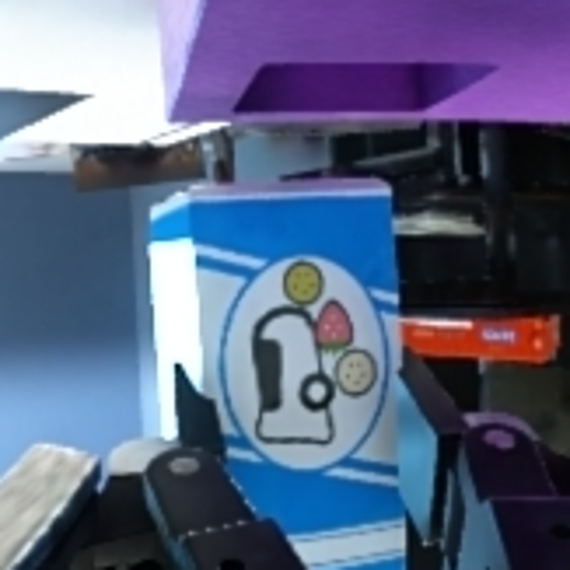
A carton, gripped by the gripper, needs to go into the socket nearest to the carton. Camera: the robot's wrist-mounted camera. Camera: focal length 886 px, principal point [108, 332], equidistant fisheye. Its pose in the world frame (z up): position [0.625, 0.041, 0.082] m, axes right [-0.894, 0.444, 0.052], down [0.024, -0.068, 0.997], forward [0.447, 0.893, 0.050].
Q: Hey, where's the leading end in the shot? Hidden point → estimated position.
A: [261, 191]

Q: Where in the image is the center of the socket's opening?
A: [356, 90]

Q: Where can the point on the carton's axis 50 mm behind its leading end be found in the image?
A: [277, 445]

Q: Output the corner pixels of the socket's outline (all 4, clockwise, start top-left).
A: [262, 62], [508, 64], [424, 112], [229, 114]

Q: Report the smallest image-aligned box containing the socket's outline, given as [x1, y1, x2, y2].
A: [229, 62, 508, 114]

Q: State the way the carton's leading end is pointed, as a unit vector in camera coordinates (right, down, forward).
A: [-0.08, -1.00, -0.06]

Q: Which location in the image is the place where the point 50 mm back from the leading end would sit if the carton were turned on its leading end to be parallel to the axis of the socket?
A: [272, 446]

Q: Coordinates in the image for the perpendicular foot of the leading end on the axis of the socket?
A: [363, 179]

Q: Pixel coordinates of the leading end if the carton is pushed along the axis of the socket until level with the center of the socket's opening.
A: [255, 107]

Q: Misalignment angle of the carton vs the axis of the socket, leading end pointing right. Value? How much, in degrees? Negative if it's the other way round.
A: -1

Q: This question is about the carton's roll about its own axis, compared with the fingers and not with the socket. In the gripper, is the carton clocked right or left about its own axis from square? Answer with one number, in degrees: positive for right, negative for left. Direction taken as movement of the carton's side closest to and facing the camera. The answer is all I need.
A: 9

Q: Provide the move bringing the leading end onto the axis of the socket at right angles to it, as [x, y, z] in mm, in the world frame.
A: [-21.4, -6.4, 0.0]

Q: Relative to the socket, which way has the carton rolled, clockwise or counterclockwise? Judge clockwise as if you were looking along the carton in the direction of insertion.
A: Clockwise

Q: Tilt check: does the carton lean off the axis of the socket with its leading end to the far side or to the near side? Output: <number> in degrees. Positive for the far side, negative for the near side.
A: -1

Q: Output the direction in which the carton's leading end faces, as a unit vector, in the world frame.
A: [0.02, -0.02, -1.00]

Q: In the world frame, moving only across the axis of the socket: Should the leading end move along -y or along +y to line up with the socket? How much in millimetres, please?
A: Can't tell exactly from this view: somewhere between 10.0 mm -y and 1.0 mm +y. I'd look again from closer, or from another side.

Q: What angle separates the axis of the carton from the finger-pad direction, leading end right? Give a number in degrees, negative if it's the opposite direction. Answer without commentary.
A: -1

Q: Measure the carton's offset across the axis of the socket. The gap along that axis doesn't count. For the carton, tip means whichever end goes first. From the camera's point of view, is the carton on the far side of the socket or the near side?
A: The far side

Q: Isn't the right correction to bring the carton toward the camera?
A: Yes

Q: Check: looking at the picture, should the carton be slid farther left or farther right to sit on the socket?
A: Farther right

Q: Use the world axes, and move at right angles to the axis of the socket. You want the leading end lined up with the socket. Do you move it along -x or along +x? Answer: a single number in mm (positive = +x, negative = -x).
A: -21.4

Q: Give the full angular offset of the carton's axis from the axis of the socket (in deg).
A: 1°
